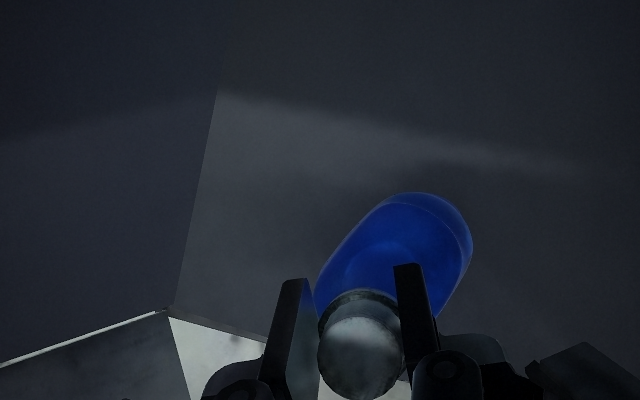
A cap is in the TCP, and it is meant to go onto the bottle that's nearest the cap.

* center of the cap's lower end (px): (366, 334)
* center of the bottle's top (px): (374, 296)
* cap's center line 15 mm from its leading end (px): (361, 348)
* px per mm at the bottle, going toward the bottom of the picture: 3.3
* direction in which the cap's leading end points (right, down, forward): [0.14, 0.00, 0.99]
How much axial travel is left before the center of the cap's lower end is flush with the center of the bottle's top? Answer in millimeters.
Hard to tell when looking along the axis: roughly 15 to 34 mm. A look from the side would help.
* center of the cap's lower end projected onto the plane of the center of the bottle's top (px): (375, 319)
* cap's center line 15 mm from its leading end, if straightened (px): (358, 346)
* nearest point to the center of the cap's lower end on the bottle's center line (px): (365, 307)
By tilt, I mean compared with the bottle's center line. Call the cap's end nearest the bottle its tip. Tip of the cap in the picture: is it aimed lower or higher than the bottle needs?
higher
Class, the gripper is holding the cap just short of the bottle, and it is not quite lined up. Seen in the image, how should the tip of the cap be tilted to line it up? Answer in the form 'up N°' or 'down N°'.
down 1.6°
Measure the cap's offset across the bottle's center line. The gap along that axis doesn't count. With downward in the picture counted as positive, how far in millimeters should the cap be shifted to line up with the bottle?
-7.1 mm
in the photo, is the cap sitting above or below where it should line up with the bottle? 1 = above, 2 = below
2
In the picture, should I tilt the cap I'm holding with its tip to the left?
No
